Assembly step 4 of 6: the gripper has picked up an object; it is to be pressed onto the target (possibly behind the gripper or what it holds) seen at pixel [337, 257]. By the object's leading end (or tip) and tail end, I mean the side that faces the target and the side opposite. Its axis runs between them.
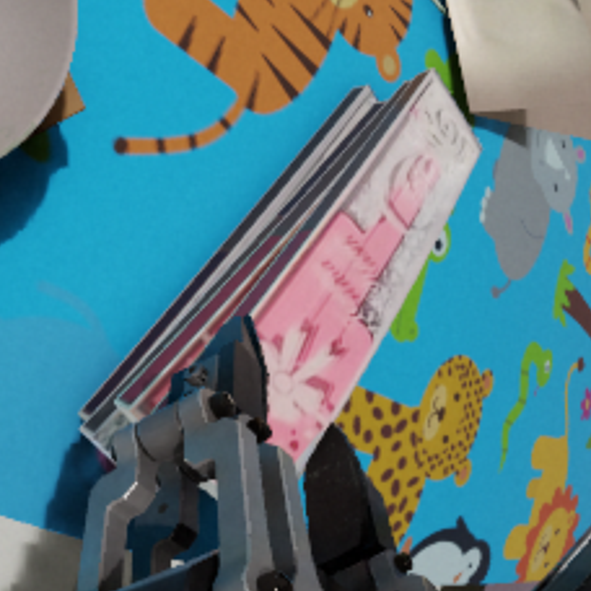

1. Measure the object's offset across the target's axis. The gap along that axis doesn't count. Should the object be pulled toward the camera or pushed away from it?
pushed
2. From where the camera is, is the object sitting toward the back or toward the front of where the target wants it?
front
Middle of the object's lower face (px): (348, 256)
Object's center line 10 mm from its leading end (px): (368, 253)
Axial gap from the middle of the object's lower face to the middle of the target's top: 15.1 mm
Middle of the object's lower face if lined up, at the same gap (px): (366, 258)
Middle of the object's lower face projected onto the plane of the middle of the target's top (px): (320, 255)
